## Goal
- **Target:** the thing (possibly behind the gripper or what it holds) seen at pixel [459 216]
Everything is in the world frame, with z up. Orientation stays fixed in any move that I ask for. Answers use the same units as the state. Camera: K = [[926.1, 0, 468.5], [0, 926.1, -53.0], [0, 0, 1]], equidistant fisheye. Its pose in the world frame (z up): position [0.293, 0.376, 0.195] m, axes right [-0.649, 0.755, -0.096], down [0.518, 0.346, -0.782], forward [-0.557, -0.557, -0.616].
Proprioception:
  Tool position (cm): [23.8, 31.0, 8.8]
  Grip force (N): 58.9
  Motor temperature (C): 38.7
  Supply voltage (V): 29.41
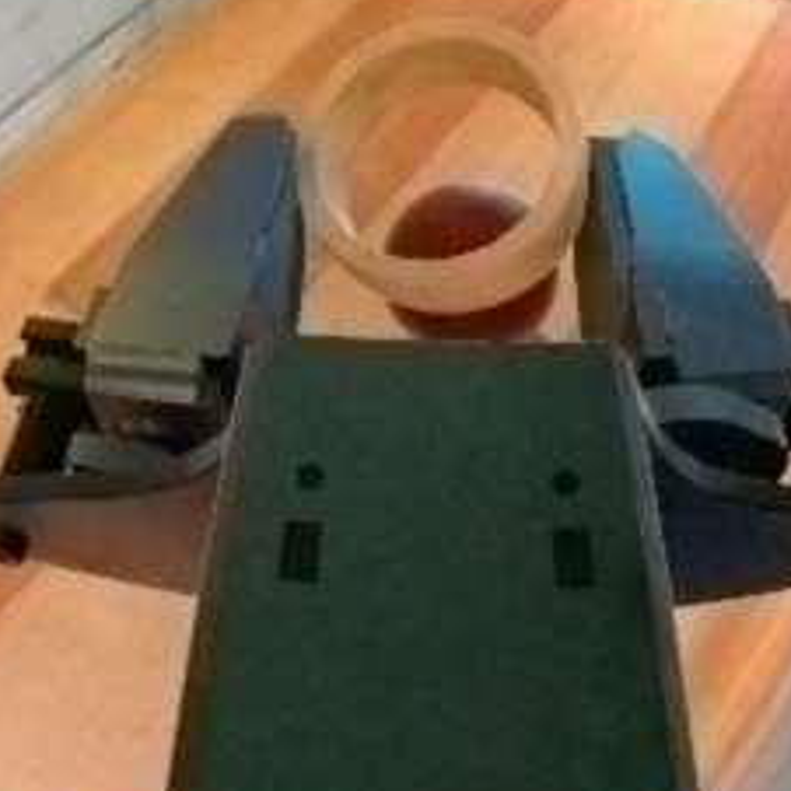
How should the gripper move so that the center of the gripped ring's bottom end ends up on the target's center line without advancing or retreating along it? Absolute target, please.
[23.8, 30.9, 8.8]
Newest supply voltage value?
29.41 V
